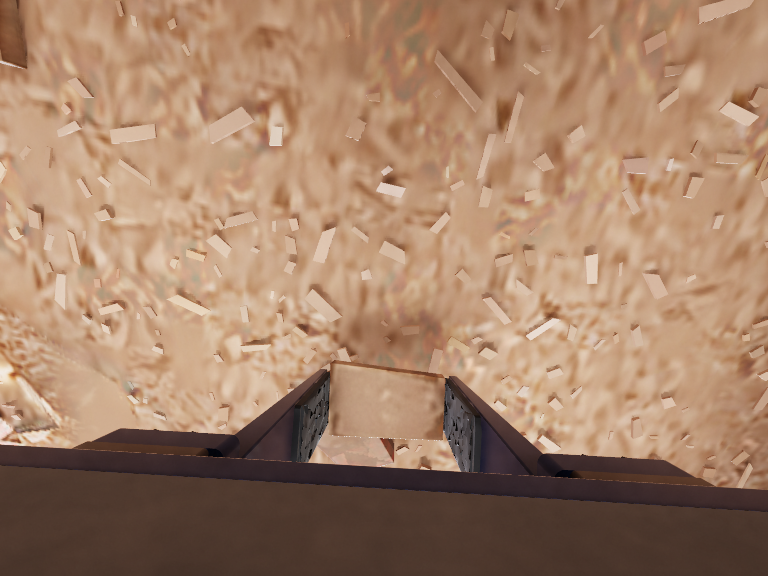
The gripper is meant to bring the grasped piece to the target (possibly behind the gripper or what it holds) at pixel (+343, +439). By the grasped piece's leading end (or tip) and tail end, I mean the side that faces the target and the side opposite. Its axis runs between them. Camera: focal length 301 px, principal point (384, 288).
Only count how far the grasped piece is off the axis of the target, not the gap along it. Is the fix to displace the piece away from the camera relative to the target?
Yes
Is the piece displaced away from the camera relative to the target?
No
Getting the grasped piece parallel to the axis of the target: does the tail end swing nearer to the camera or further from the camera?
Further
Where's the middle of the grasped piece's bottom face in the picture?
(386, 396)
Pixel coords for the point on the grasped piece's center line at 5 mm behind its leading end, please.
(386, 399)
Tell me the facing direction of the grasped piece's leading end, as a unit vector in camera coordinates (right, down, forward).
[0.02, 0.07, 1.00]
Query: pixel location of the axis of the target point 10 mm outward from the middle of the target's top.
(340, 454)
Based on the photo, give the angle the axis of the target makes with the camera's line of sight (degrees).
44.8
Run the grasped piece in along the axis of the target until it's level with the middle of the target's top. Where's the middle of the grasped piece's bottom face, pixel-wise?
(387, 389)
